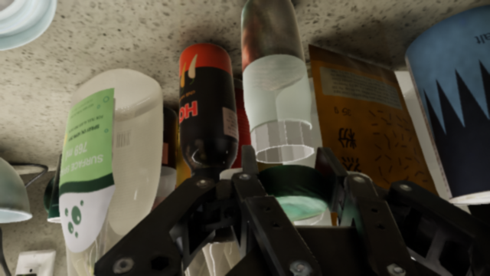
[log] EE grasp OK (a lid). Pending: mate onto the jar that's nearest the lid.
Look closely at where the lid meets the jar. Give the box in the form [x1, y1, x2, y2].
[200, 90, 340, 230]
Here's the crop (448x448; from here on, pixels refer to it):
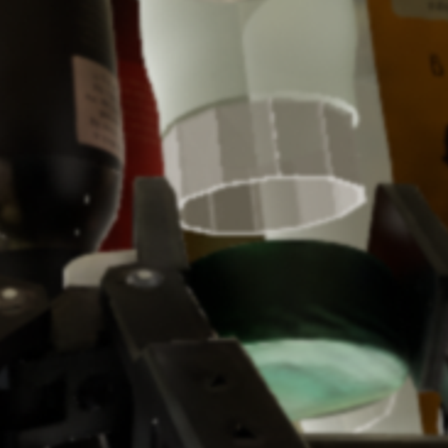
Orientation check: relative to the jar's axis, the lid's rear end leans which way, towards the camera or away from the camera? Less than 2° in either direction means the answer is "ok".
towards
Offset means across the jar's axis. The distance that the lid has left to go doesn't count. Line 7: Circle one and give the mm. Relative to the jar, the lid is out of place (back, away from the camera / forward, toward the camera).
Back, away from the camera, 3.2 mm
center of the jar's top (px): [267, 207]
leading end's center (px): [278, 292]
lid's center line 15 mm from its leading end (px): [286, 372]
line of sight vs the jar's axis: 74°
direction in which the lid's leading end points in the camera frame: [-0.01, -0.83, 0.56]
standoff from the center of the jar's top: 15.1 mm
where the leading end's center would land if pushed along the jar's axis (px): [268, 212]
